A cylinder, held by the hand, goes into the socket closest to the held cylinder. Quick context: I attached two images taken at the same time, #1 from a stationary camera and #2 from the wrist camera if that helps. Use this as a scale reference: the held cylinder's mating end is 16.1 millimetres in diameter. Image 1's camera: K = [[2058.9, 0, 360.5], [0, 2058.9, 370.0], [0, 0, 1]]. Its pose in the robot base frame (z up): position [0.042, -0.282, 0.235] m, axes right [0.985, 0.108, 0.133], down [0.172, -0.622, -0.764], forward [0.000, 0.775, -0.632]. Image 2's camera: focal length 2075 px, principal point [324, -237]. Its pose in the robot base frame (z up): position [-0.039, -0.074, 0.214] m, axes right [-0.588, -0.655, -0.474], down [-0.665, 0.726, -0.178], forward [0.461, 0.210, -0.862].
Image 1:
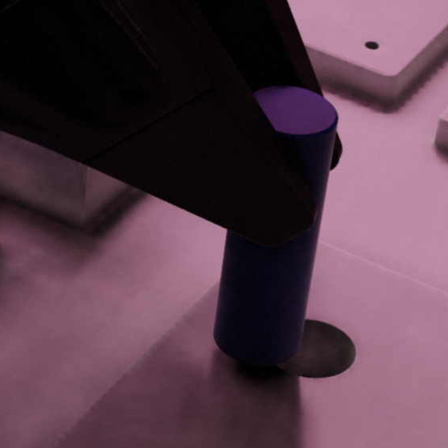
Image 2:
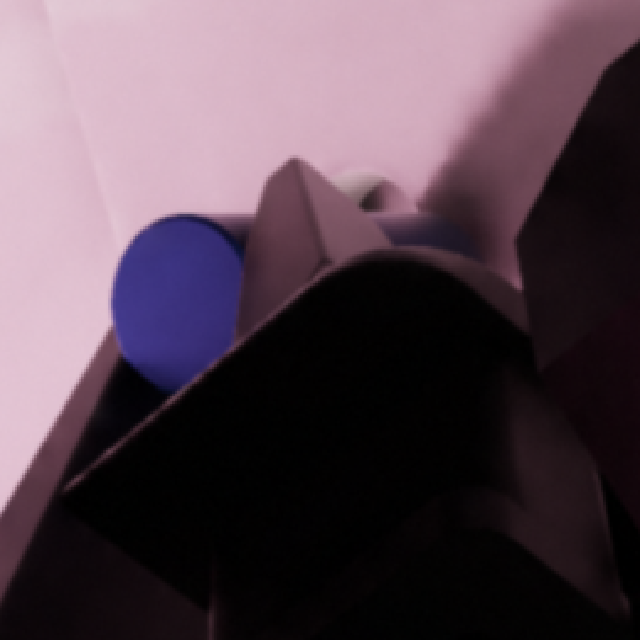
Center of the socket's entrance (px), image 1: [310, 347]
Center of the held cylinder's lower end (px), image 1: [256, 339]
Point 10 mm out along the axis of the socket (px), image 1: [316, 305]
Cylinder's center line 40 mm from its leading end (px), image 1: [285, 156]
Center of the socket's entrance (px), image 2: [359, 246]
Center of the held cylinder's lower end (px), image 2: [425, 286]
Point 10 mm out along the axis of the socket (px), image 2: [317, 248]
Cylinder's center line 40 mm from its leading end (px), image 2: [232, 299]
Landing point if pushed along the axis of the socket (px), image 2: [438, 285]
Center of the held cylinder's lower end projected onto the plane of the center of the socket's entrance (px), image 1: [254, 354]
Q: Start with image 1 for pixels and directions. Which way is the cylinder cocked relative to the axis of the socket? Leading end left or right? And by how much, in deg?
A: Left, 1°
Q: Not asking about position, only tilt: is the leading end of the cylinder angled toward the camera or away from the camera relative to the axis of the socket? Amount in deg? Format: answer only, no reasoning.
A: Toward, 1°
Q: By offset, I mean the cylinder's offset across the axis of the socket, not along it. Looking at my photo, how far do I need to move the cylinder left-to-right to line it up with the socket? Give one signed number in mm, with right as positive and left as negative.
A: +10.0 mm
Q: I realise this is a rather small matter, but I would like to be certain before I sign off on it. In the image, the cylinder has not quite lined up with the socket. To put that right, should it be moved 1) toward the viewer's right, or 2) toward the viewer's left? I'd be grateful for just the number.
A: 1
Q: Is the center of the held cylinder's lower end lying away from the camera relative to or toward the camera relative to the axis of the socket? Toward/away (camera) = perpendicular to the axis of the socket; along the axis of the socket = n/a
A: Toward
